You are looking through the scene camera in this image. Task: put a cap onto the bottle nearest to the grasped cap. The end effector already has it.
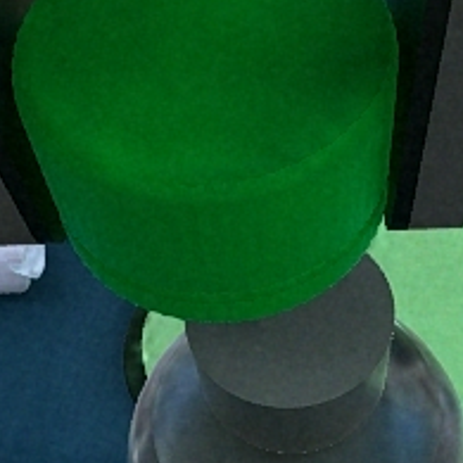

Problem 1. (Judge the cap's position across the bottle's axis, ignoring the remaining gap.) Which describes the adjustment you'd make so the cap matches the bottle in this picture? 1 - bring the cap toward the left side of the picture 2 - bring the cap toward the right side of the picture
2

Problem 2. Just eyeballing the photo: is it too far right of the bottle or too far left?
It's too far left.

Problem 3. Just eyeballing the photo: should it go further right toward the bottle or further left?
It should go further right.
